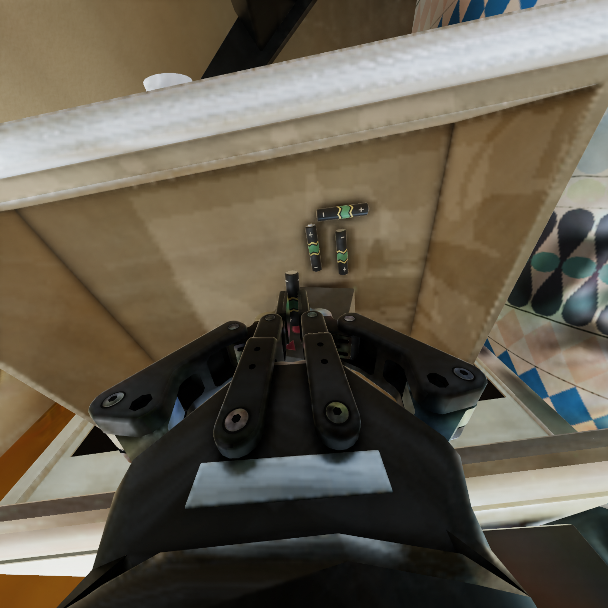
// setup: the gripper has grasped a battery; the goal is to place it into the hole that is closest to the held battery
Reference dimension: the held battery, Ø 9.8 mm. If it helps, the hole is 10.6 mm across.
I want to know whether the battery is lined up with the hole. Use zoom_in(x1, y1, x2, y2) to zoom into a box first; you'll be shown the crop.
zoom_in(240, 270, 340, 370)
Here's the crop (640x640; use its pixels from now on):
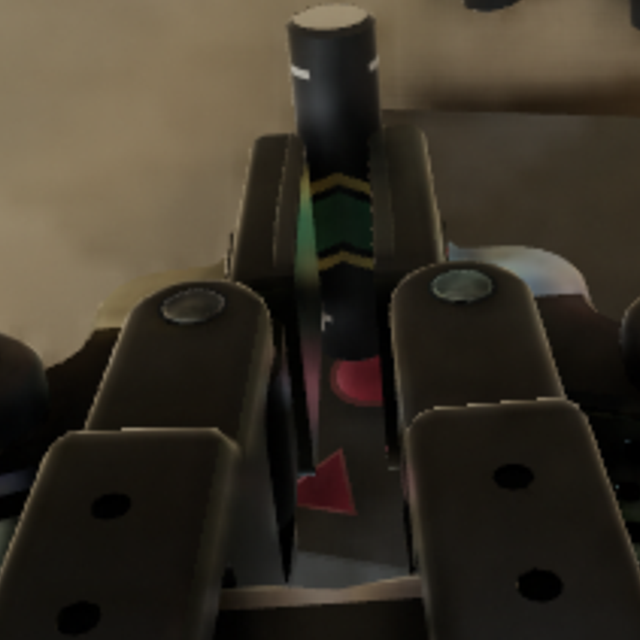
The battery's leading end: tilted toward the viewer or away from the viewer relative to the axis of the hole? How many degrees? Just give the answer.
toward, 6 degrees
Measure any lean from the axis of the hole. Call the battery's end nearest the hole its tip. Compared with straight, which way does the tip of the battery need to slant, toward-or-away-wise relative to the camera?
Away from the camera
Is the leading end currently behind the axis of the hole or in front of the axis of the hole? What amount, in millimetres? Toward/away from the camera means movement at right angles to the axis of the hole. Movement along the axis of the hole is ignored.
behind, 1.9 mm
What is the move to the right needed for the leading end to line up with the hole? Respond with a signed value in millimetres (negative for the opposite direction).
2.1
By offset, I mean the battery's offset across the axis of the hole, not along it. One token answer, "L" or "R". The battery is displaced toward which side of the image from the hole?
L
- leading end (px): [357, 351]
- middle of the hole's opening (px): [379, 370]
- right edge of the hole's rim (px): [420, 360]
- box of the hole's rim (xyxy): [337, 342, 421, 400]
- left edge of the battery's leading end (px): [323, 356]
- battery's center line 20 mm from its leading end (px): [345, 209]
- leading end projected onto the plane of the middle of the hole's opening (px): [360, 364]
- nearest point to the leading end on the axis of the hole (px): [376, 357]
